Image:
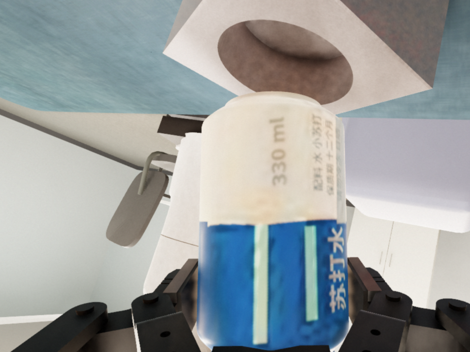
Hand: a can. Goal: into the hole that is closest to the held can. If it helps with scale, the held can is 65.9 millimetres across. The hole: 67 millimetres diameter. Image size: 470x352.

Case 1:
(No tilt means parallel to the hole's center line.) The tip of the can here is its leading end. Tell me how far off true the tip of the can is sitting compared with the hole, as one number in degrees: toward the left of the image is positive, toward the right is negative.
15.6°
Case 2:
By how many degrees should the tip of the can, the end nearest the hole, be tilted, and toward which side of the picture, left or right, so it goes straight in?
15.6° to the right
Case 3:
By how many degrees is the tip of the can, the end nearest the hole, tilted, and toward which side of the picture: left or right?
15.6° to the left
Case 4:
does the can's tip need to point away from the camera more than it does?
yes
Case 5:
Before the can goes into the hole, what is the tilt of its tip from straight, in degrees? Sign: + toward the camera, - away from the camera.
+3.0°
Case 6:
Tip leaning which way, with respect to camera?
Toward the camera.
